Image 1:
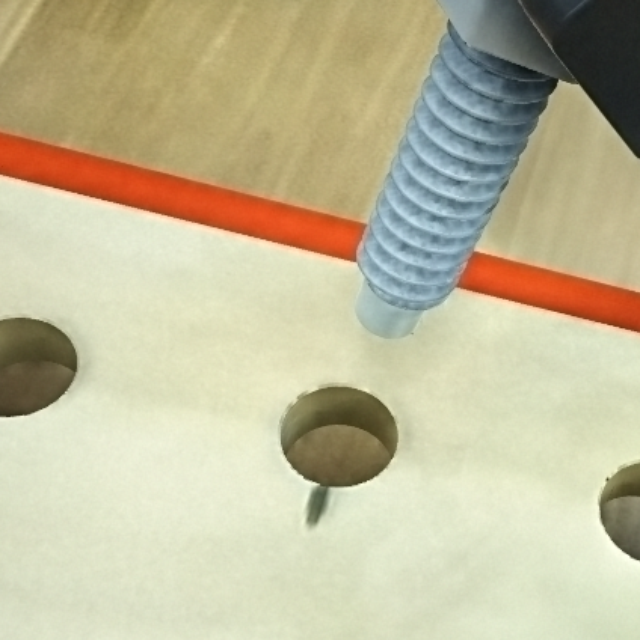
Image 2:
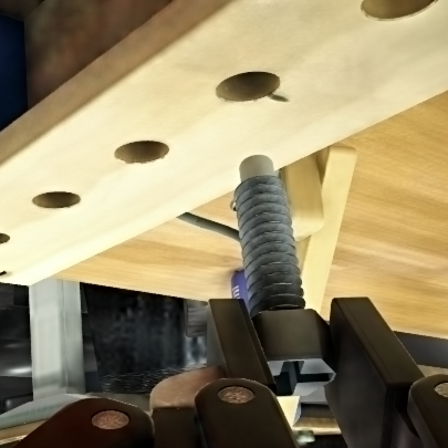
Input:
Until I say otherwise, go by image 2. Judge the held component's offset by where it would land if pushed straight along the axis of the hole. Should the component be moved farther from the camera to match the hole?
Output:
Yes
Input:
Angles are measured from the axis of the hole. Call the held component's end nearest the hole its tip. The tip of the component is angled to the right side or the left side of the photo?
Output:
It is angled to the left side.
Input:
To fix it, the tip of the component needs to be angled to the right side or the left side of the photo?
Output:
It needs to be angled to the right side.
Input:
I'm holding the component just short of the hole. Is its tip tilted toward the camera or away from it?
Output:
Away from the camera.
